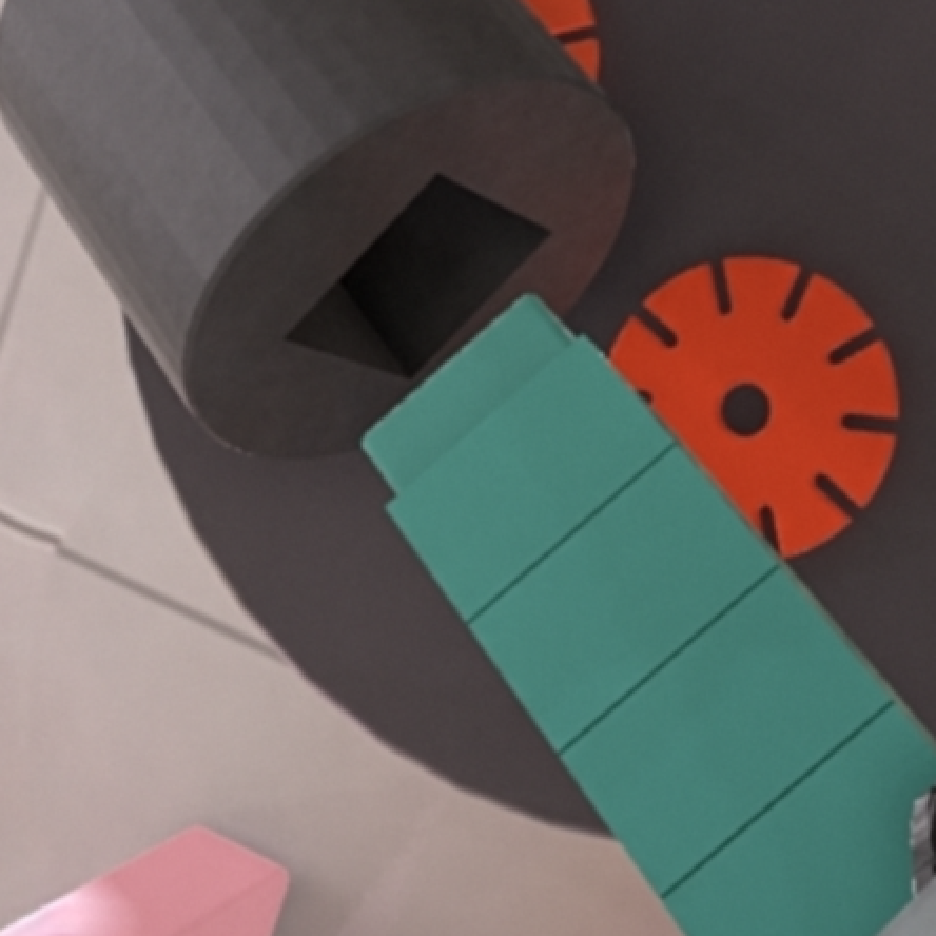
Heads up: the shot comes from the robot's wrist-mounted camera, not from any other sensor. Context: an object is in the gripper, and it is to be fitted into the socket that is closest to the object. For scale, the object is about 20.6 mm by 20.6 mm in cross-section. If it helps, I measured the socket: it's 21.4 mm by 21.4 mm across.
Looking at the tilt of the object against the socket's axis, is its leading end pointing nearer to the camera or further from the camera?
further

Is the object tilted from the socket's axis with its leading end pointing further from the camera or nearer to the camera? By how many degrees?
further, 7°

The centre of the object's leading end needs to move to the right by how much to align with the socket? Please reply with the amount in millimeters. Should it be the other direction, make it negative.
1.9

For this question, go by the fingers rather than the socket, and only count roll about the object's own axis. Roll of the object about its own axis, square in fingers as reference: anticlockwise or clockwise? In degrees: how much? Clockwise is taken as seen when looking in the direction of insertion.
clockwise, 7°

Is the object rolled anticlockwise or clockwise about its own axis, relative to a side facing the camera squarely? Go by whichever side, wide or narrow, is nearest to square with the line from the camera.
anticlockwise

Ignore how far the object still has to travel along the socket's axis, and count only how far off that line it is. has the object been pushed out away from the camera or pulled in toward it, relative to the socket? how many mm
pulled in toward the camera, 11.5 mm

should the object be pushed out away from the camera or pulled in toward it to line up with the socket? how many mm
pushed out away from the camera, 11.5 mm

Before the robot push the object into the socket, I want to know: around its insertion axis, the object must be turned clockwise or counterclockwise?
Counterclockwise

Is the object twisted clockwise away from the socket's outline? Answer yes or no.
Yes

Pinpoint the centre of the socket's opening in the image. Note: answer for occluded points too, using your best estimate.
(423, 283)

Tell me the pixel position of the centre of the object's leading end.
(491, 407)

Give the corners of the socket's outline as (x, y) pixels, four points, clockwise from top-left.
(437, 172), (553, 231), (410, 379), (282, 339)

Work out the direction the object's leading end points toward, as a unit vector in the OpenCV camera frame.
[-0.54, -0.66, 0.52]

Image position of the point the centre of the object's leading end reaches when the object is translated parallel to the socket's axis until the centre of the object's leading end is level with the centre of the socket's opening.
(366, 241)
